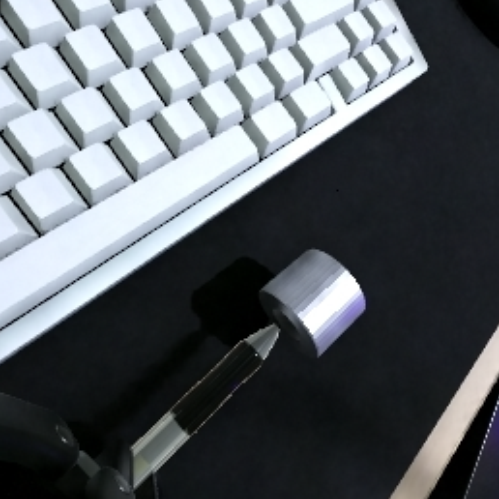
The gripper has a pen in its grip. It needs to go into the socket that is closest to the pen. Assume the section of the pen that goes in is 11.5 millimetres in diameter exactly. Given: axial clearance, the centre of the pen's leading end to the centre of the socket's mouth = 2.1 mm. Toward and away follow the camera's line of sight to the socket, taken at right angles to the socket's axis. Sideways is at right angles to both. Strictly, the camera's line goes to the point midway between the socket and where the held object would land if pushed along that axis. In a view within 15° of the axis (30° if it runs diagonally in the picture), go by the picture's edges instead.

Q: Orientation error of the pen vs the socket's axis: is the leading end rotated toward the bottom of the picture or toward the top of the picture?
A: Up

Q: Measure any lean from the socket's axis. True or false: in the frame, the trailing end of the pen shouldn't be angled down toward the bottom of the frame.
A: True

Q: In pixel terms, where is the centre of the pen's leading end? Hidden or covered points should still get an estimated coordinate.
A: (279,324)

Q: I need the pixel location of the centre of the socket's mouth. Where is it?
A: (286,324)

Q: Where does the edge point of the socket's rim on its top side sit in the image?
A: (273,309)

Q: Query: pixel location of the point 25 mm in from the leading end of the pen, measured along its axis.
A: (230,373)

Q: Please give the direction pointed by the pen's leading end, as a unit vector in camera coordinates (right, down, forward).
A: [0.71, -0.61, 0.35]

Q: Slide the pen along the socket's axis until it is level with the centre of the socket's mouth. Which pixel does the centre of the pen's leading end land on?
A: (283,320)
